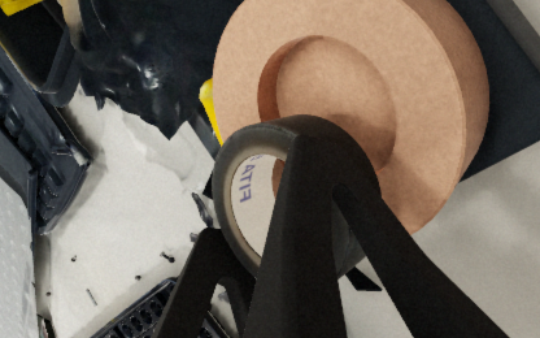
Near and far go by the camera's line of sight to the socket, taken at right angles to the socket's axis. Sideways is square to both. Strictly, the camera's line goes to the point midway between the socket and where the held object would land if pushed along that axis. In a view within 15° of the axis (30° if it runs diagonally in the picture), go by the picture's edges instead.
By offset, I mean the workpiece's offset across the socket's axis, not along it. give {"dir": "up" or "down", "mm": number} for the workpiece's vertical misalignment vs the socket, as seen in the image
{"dir": "down", "mm": 18}
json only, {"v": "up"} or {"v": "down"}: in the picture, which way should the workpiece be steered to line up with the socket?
{"v": "up"}
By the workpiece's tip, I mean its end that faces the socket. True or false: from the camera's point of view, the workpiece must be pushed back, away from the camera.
False
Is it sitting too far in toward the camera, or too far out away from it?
Too far out away from it
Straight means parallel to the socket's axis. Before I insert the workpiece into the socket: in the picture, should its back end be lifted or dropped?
Dropped
